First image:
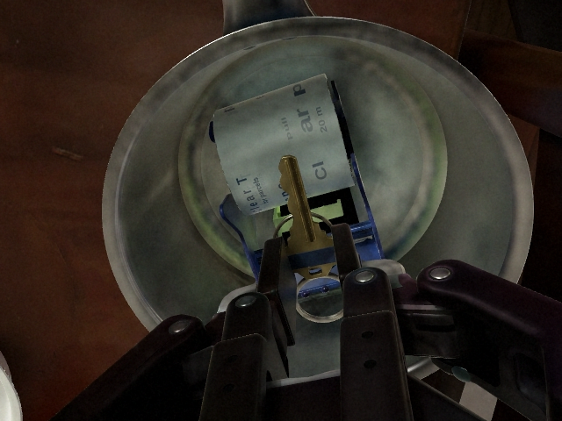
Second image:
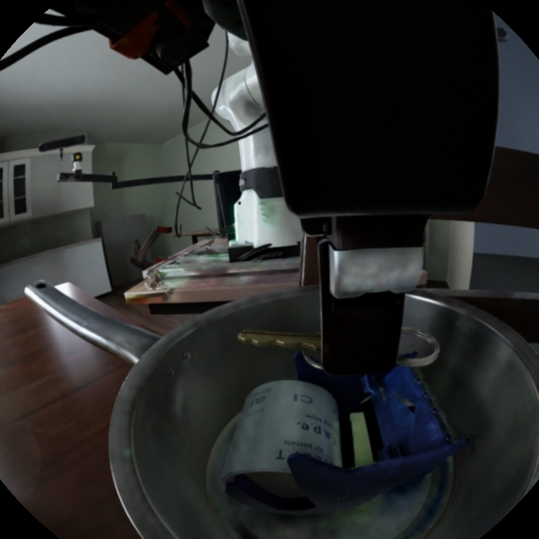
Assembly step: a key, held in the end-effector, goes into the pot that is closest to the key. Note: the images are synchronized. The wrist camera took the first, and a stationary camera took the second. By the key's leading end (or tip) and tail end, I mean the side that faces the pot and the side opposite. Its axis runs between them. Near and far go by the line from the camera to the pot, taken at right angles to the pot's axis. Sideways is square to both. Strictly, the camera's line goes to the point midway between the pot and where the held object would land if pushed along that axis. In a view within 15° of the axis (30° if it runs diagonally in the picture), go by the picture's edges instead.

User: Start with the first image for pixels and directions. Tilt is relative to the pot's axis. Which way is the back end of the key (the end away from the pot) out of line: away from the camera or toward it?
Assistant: Away from the camera
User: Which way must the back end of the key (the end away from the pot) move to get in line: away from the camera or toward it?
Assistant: Toward it
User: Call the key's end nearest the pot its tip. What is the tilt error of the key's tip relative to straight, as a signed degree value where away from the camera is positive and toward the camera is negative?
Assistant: -3°
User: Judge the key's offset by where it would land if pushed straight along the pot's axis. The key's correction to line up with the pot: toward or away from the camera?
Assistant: Toward
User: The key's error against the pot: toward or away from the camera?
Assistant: Away
